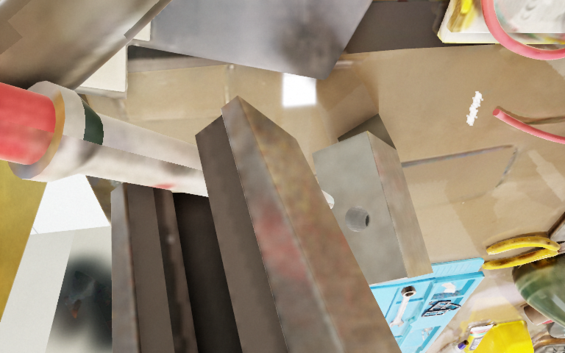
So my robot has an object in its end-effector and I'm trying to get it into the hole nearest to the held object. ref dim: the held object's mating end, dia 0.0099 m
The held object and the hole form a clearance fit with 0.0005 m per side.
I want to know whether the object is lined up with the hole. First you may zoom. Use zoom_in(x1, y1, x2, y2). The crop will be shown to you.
zoom_in(310, 160, 410, 260)
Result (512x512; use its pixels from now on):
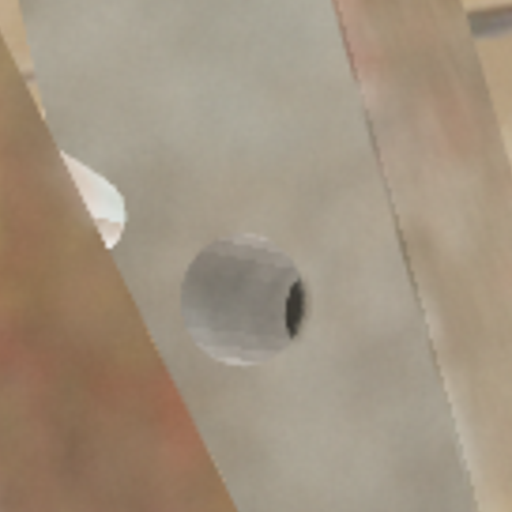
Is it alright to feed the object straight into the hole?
Not yet. Swing the object's rear end 4.4 degrees to the far side, pivoting on its leading end. Shift the object 4.2 mm toward the bottom of the picture and 1.3 mm to the near side. Then push it straight in.
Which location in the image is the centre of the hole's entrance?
(241,299)
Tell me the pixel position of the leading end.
(86,216)
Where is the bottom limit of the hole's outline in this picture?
(230,365)
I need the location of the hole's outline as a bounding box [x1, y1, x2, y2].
[180, 233, 304, 366]
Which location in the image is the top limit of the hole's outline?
(252,233)
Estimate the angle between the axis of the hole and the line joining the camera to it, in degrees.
22.7
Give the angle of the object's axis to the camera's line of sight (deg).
23.0
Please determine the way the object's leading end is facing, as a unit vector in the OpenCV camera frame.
[0.48, 0.15, 0.86]
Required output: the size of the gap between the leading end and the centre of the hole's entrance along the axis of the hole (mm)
27.6
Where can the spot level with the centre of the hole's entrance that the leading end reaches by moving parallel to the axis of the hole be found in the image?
(235,247)
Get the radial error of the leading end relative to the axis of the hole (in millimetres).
4.3
